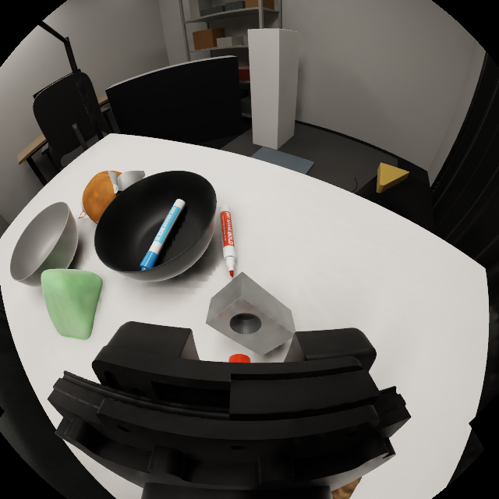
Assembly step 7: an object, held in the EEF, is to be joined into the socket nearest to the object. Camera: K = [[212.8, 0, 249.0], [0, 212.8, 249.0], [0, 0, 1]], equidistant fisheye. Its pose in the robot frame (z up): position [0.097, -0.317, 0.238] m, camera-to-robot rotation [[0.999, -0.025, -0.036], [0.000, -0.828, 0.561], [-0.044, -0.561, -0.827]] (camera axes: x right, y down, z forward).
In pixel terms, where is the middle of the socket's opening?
[245, 324]
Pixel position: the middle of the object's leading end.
[239, 359]
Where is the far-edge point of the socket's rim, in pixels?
[245, 334]
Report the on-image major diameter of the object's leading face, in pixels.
22 px
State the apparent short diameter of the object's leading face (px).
12 px
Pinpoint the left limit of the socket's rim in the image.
[229, 323]
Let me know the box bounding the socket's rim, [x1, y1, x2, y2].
[229, 313, 261, 334]
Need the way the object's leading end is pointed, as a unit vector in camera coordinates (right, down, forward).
[0.00, -0.46, 0.89]
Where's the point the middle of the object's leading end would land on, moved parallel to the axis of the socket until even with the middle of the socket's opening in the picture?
[240, 338]
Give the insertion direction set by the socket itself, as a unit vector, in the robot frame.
[-0.02, 0.88, -0.48]
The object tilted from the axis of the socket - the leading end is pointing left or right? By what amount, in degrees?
0 deg
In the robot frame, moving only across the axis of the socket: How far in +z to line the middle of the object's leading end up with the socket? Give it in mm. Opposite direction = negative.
15.2
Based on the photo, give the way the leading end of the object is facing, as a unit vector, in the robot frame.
[-0.02, 0.88, -0.48]
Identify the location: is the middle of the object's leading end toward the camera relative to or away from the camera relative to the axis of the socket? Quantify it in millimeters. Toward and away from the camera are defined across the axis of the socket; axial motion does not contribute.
Away, 17.7 mm
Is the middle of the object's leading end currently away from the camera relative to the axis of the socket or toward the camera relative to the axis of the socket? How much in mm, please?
Away, 17.7 mm
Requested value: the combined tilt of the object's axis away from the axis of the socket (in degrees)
0 deg
